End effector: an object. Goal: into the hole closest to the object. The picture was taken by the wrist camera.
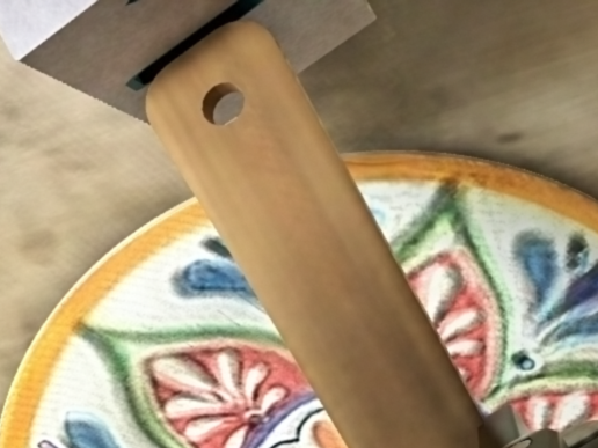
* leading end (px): (196, 52)
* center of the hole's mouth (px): (199, 38)
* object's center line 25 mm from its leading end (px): (253, 152)
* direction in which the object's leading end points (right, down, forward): [-0.47, -0.85, 0.23]
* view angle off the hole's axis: 65°
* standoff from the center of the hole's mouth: 2 mm
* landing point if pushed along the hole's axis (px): (191, 43)
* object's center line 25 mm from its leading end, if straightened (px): (257, 156)
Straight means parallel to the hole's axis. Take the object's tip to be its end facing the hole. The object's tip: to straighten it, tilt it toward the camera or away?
Toward, by 7°.
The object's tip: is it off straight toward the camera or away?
Away, by 7°.
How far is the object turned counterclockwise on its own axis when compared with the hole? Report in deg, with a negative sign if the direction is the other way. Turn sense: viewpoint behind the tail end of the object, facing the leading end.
0
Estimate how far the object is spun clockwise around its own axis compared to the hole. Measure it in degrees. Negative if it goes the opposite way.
0
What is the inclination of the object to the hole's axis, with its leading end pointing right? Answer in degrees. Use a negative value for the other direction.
+1
